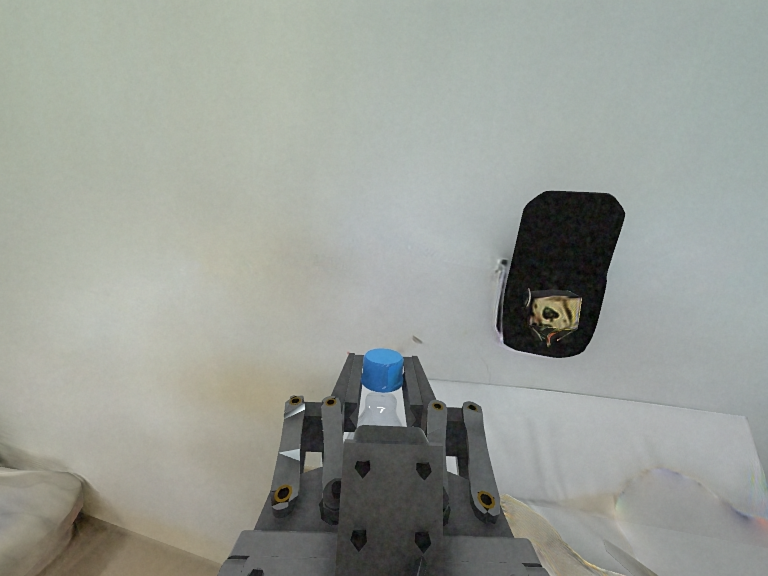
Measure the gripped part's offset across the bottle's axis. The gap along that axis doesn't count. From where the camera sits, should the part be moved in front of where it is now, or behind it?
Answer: behind
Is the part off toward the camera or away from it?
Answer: toward
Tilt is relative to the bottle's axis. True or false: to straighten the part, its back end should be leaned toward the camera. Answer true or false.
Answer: true
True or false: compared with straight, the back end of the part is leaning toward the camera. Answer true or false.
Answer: false
